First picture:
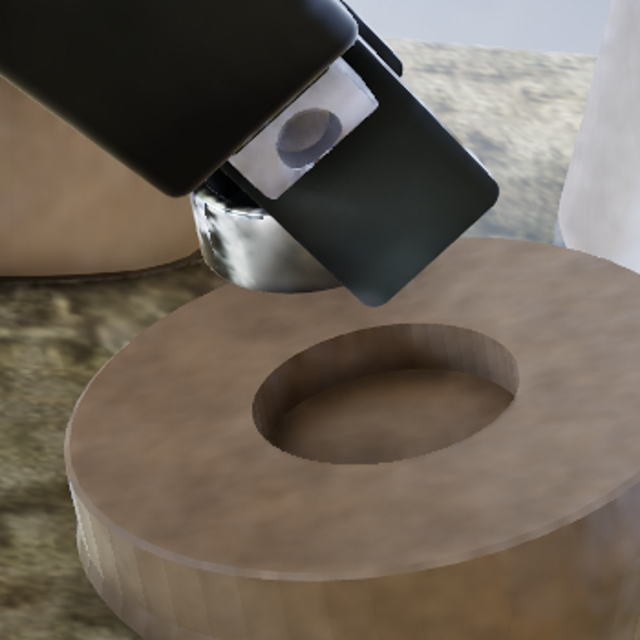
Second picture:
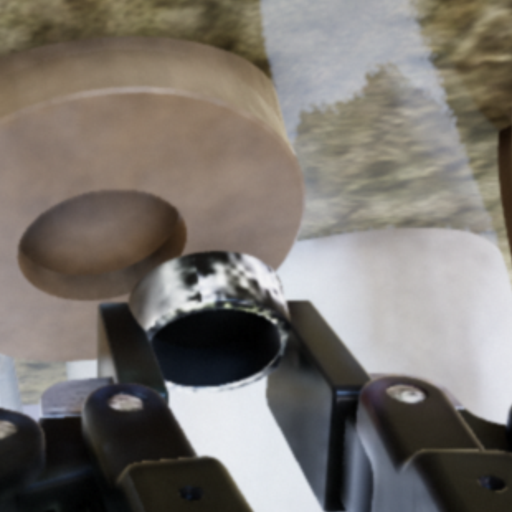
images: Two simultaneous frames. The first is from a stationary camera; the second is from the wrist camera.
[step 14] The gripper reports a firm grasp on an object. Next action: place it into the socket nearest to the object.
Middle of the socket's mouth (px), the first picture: (385, 391)
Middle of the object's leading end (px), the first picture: (312, 230)
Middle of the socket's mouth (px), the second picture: (102, 248)
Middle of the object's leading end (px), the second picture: (204, 300)
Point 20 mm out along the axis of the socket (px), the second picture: (120, 333)
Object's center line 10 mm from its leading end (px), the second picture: (212, 345)
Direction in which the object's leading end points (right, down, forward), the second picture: [-0.02, -0.74, 0.67]
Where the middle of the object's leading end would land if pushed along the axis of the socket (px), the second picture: (185, 235)
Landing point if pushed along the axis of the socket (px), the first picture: (332, 339)
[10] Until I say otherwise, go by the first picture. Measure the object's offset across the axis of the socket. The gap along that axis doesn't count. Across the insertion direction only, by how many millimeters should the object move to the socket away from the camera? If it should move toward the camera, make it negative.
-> -15.4 mm
